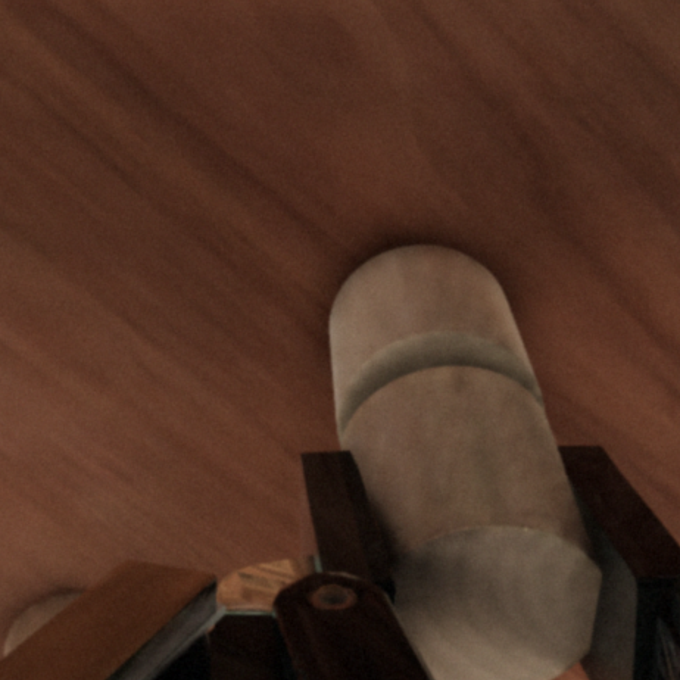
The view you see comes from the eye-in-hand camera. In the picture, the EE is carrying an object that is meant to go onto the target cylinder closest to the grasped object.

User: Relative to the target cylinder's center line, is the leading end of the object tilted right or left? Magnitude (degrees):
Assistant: Left, 2°

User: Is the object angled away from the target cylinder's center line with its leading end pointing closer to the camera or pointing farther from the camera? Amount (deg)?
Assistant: Closer, 6°

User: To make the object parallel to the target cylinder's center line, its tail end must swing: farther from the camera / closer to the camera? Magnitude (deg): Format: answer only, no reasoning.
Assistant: Closer, 6°

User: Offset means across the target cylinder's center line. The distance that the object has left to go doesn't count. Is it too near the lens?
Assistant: No

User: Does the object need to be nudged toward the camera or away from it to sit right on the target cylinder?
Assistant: Toward it

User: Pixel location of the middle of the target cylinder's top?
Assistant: [440, 423]

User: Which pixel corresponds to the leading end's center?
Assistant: [444, 449]

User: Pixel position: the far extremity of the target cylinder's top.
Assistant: [459, 508]

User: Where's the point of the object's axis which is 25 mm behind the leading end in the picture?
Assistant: [479, 584]

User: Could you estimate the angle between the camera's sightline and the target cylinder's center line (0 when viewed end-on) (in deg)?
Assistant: 33°

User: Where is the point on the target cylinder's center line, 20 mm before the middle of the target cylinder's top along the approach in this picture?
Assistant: [460, 511]

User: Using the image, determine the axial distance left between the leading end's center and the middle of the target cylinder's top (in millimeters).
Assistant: 4 mm

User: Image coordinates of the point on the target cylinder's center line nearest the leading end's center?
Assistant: [444, 439]

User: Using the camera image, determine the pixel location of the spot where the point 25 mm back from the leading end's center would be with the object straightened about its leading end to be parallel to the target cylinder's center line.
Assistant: [470, 568]

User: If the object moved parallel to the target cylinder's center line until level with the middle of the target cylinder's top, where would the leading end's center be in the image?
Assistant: [441, 433]
